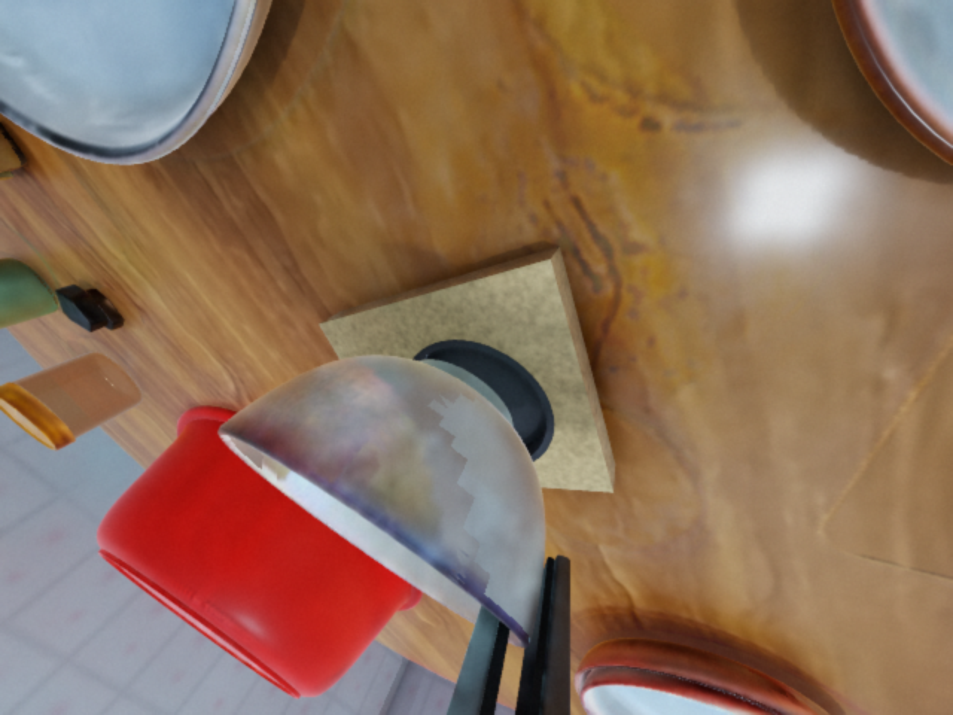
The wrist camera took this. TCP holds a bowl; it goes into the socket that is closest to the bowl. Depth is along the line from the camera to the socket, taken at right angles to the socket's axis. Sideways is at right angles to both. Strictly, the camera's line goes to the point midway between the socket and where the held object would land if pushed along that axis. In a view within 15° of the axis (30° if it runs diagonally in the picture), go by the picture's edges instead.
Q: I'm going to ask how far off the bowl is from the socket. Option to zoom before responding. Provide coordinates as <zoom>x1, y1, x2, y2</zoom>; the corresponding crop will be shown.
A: <zoom>170, 80, 660, 570</zoom>
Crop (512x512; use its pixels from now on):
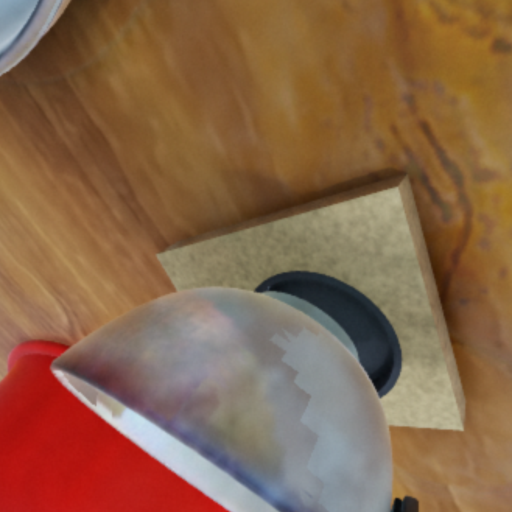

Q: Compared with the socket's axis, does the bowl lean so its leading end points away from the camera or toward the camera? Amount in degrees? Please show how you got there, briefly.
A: If it were straight, the bowl would be seen about 48° from end-on
It's seen about 62° from end-on
Its rear end leans 62 - 48 = 14° away from the camera, so its leading end points toward the camera
So: toward, 14 deg

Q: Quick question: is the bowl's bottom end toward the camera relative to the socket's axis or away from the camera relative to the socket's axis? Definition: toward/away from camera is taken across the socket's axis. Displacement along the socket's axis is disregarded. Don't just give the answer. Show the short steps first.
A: Leading end at (301, 338), socket at (318, 345)
Gap along the axis ≈ 26.9 mm
Pushed straight in, it lands at (324, 304)
Its miss has a component of 37.1 px toward the camera
Scale that way ≈ 1.4 px/mm
Offset = 37.1 / 1.4 = 26.5 mm
So: toward

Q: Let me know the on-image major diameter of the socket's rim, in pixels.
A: 154 px

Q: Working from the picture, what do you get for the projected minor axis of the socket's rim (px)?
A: 106 px

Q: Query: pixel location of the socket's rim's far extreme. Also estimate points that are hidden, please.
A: (292, 384)

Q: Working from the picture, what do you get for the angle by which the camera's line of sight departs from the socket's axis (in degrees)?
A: 47 deg

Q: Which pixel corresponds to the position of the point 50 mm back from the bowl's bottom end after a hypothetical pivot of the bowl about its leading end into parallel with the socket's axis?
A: (236, 435)
